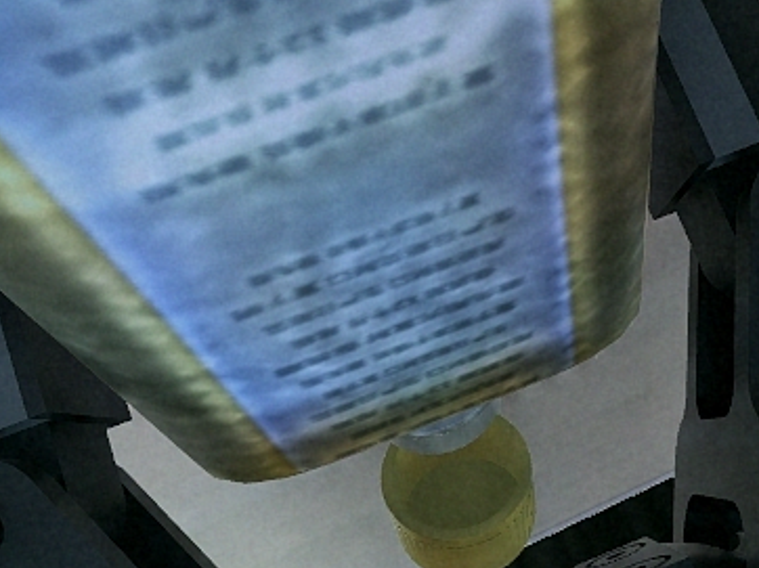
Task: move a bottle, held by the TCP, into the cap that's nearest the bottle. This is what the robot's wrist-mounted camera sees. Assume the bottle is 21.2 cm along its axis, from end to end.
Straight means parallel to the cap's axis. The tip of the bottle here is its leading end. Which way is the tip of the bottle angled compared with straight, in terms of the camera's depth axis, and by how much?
Away from the camera, 12°
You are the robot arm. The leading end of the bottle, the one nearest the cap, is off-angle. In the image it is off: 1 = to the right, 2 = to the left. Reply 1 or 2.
1
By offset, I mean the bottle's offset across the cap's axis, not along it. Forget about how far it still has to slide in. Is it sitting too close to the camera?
No
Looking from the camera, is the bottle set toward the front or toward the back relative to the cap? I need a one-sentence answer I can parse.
It is set toward the back.
